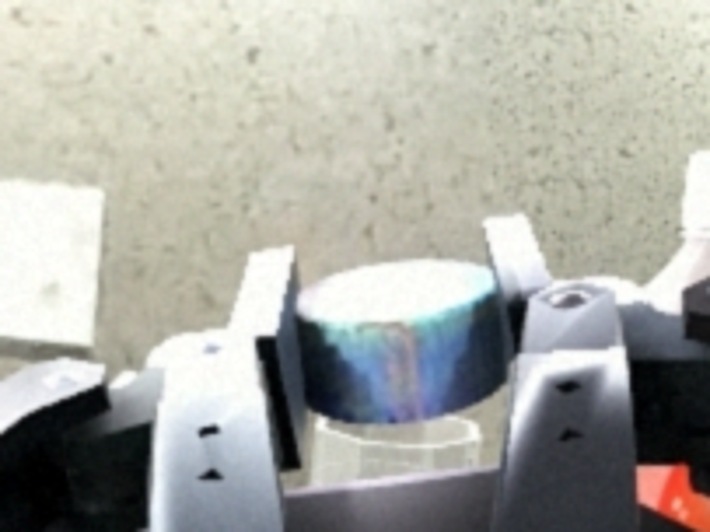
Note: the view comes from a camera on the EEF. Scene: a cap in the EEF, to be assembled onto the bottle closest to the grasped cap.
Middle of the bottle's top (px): [398, 425]
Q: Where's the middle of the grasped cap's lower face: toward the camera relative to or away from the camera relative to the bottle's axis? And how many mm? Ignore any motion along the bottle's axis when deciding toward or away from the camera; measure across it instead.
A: Unclear from this view: probably between 12.0 mm toward and 1.0 mm toward. I'd look again from closer, or from another side.
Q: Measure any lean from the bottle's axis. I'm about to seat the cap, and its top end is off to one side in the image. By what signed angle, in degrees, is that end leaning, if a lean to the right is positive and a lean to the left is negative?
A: -10.7°
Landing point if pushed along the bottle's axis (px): [400, 430]
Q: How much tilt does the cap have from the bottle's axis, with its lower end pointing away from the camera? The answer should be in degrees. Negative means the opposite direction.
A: 11.2
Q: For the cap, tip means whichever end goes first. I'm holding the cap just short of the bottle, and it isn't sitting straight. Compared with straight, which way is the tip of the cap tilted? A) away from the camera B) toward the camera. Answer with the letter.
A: A
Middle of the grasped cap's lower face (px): [404, 382]
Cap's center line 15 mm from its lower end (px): [394, 294]
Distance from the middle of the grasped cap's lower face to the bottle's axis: 3.4 mm
